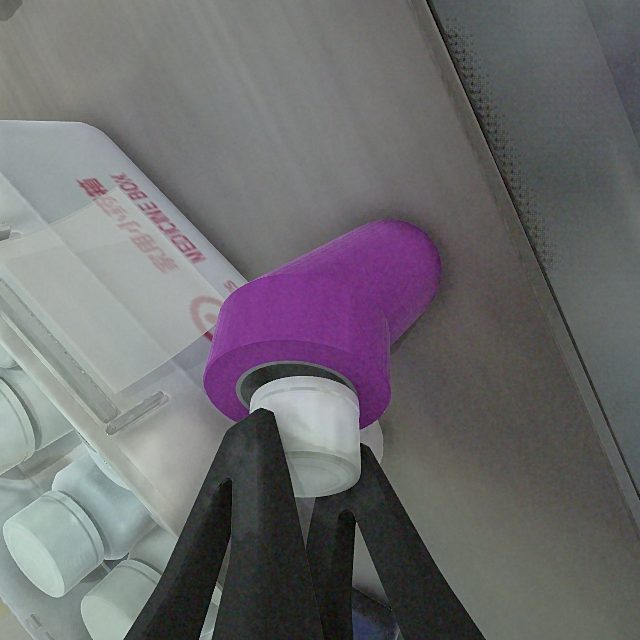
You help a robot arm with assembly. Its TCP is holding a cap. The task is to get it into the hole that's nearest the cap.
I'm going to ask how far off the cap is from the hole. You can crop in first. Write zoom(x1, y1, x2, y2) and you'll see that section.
zoom(190, 300, 440, 550)
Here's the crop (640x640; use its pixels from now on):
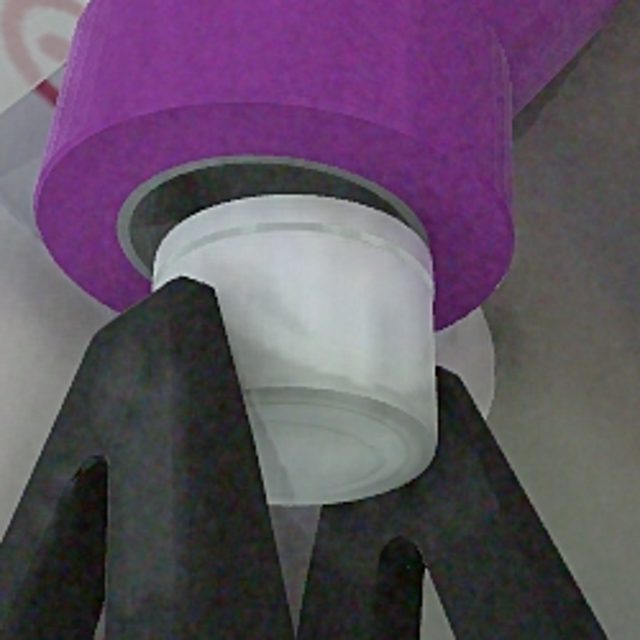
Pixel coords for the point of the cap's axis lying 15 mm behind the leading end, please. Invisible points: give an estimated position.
(290, 421)
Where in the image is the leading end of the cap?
(294, 271)
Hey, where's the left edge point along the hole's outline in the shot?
(128, 232)
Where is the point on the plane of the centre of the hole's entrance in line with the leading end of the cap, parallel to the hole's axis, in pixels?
(295, 258)
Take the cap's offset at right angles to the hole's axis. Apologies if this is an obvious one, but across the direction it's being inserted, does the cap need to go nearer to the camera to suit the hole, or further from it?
nearer
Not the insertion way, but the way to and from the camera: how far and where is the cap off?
1.9 mm too far from the camera
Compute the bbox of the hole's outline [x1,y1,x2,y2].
[129, 163, 417, 316]
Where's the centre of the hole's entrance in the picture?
(272, 246)
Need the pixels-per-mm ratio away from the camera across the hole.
5.6
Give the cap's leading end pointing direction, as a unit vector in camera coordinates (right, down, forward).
[0.00, -0.77, 0.64]
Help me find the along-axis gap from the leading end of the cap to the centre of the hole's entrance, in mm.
1.4 mm
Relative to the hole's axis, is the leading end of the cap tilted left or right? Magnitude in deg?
Left, 3 deg
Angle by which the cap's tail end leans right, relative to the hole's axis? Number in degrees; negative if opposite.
3
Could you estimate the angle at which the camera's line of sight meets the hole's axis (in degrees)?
59 deg
